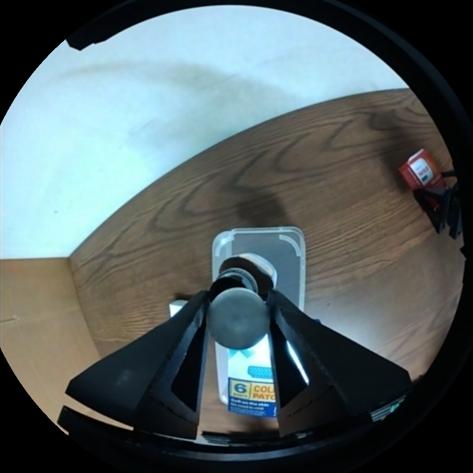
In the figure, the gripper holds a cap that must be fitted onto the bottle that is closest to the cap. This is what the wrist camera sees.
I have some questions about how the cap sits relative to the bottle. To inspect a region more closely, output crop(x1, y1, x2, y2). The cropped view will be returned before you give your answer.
crop(180, 250, 300, 370)
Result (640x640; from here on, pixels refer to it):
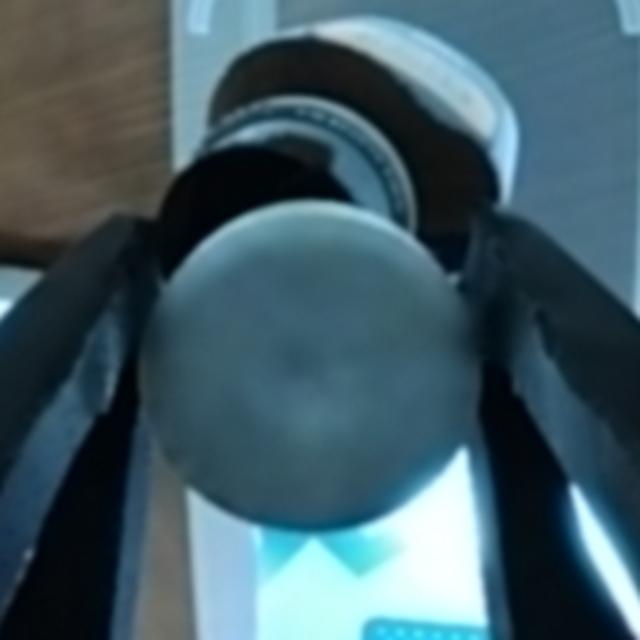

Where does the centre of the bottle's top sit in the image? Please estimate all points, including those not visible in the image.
(254,251)

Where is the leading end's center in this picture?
(310,348)

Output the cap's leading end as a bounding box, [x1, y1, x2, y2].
[159, 201, 461, 486]

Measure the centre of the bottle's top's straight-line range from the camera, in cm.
10.7 cm

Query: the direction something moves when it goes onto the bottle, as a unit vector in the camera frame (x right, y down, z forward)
[0.26, 0.03, 0.96]

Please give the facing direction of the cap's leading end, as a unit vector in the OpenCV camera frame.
[0.01, 0.23, 0.97]

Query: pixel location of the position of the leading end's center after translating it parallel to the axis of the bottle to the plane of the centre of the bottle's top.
(331,317)

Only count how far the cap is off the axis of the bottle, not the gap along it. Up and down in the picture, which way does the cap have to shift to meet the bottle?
Up

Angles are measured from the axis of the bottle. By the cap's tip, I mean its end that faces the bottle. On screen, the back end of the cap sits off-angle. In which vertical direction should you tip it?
Down

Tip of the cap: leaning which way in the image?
Left

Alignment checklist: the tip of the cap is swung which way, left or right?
left

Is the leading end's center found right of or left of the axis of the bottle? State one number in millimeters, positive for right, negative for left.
+8.7

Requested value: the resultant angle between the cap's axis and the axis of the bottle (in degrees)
18.5°
